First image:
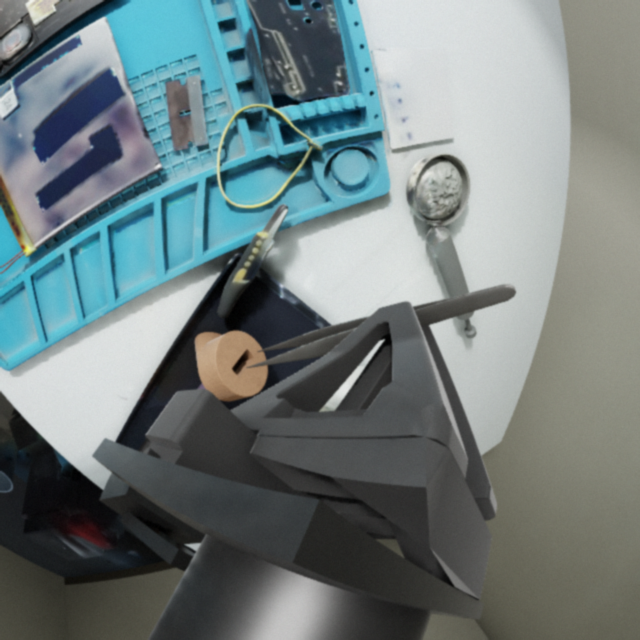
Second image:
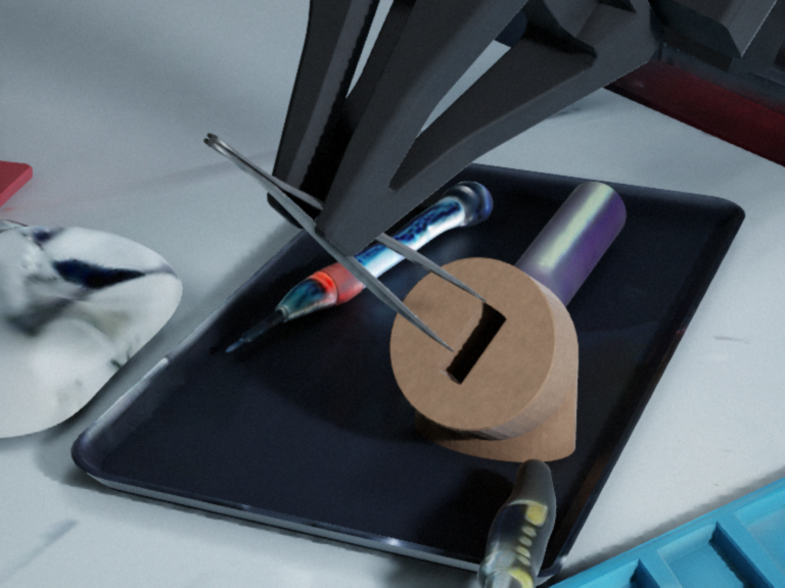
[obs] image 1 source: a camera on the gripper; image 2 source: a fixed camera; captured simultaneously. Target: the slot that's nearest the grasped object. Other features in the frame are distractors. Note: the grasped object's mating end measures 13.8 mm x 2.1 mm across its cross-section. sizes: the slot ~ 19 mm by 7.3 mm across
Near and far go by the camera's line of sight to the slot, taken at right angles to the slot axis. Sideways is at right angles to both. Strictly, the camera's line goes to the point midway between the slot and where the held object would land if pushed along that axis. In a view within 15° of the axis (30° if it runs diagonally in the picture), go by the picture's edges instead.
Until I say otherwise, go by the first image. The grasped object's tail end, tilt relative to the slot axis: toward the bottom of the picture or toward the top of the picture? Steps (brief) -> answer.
Leading end at (252, 359)
50 mm back along its center line: (324, 341)
If it were straight, that would be at (323, 333)
The difference has a component of 7.9 px toward the bottom of the picture
At about 2.18 px/mm, that's 7.9 / 2.18 = 3.6 mm
Its tail end leans asin(3.6 / 50) = 4° that way, so its leading end points toward the top of the picture
Final answer: down
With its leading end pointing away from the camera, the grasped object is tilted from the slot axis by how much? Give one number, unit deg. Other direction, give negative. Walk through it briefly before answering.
If it were straight, the grasped object would be seen about 44° from end-on
It's seen about 43° from end-on
Its tail end leans 44 - 43 = 1° nearer to the camera, so its leading end points further from the camera
Final answer: 1
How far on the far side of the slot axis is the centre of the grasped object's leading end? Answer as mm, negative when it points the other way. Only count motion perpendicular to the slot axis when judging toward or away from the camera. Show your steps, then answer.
The first image: leading end at (252, 359), slot at (243, 362)
The second image: leading end at (469, 326), slot at (471, 343)
Let g be the gap along the axis, d the offset away from the first image's camera, and s the offset downward in the first image
s ≈ -0.1 mm
In the first image it looks 5.2 mm out along the axis: 0.67 g + 0.74 d = 5.2
In the second image it looks -3.1 mm across the axis (down is positive): 0.83 d - 0.55 s = -3.1
Solving: g = 12.0 mm, d = -3.8 mm
Final answer: -3.8
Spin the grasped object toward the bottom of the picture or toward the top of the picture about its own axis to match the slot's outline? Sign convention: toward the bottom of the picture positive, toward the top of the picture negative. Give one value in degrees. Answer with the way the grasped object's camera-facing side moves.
-3
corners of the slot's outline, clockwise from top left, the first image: (247, 348), (254, 357), (239, 378), (231, 368)
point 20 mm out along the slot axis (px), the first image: (266, 354)
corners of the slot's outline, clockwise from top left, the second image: (483, 300), (507, 317), (459, 386), (435, 368)
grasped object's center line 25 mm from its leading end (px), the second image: (431, 298)
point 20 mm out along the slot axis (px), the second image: (443, 328)
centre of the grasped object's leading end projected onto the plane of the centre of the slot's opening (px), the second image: (485, 335)
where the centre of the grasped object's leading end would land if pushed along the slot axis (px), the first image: (238, 364)
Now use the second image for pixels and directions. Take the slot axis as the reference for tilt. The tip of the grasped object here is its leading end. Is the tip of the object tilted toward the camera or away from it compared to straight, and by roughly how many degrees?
Toward the camera, 3°
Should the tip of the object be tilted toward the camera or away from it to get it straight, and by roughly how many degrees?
Away from the camera, 3°
